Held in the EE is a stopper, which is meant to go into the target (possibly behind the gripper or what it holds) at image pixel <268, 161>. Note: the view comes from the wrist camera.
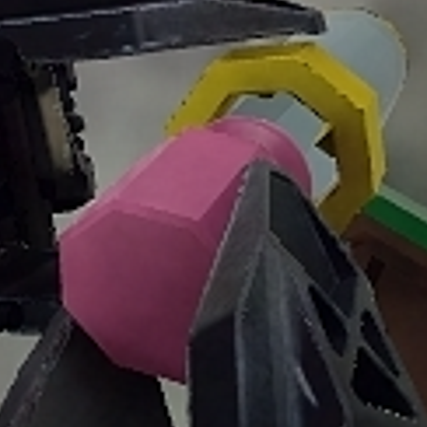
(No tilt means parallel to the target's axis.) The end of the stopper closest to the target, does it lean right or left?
It leans right.
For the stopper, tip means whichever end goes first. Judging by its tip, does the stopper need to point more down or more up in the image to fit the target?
down
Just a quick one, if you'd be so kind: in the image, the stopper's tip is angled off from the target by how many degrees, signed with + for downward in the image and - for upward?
-9°
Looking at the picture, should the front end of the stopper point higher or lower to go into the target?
lower
